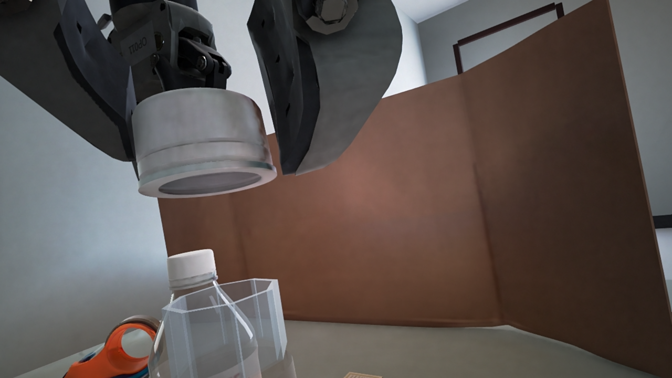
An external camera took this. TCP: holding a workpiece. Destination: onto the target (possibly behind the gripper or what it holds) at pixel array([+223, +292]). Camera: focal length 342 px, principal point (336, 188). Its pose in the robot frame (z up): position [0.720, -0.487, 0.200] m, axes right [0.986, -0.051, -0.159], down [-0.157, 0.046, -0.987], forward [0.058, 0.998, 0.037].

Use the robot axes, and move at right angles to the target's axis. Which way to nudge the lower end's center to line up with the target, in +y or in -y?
-y

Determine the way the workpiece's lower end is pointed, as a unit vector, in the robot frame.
[0.02, -0.10, -1.00]

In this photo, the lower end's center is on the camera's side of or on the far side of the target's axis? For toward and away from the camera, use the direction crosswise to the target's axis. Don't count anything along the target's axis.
Far side

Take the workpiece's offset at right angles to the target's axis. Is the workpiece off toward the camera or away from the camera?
away from the camera

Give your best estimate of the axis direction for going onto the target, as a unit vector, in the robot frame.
[0.00, 0.00, -1.00]

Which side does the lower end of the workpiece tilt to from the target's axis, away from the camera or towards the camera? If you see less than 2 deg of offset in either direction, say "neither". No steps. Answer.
Towards

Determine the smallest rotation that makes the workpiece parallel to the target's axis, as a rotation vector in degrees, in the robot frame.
[6, 1, 0]

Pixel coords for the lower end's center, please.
(212, 184)

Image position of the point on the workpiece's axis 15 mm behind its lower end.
(204, 129)

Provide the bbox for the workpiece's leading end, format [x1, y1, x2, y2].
[137, 166, 277, 198]

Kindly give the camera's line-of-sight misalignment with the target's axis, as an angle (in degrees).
79 deg

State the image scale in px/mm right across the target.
4.3

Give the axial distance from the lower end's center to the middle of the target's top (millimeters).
27.3 mm

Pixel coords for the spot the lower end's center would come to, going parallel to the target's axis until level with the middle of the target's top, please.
(227, 289)
